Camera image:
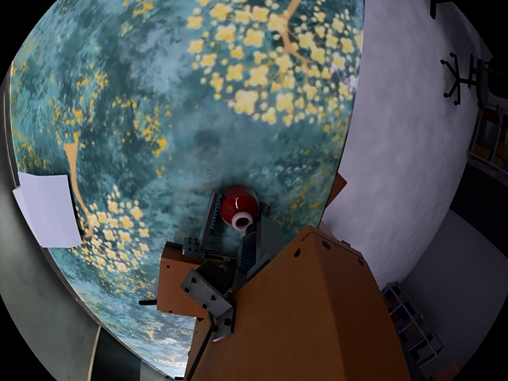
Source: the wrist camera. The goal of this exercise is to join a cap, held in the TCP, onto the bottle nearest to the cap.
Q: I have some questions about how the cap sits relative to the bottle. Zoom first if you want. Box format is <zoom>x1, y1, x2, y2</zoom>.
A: <zoom>210, 180, 310, 280</zoom>
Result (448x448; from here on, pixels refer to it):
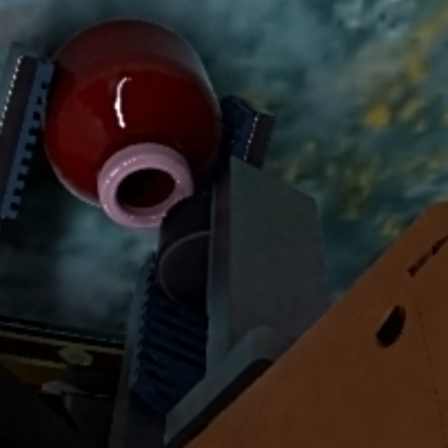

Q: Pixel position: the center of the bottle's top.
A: (147, 195)

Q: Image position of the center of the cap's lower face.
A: (214, 235)

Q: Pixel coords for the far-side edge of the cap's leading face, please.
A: (224, 276)

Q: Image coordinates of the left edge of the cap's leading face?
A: (160, 241)

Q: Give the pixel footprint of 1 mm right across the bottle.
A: 4.3

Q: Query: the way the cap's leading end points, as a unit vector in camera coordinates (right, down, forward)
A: [0.08, -0.45, 0.89]

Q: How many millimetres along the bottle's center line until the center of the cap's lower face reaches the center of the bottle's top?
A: 7.5 mm

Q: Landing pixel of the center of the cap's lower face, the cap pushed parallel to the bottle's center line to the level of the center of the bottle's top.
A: (208, 216)

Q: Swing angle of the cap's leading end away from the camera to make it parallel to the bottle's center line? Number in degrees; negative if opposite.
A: -4

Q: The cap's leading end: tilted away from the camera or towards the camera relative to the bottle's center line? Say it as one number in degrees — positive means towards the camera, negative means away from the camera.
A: -4

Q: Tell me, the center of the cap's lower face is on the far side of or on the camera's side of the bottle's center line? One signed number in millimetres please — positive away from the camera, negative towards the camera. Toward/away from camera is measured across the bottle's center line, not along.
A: 10.9

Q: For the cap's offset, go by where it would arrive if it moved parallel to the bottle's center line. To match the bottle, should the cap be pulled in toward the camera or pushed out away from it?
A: Pulled in
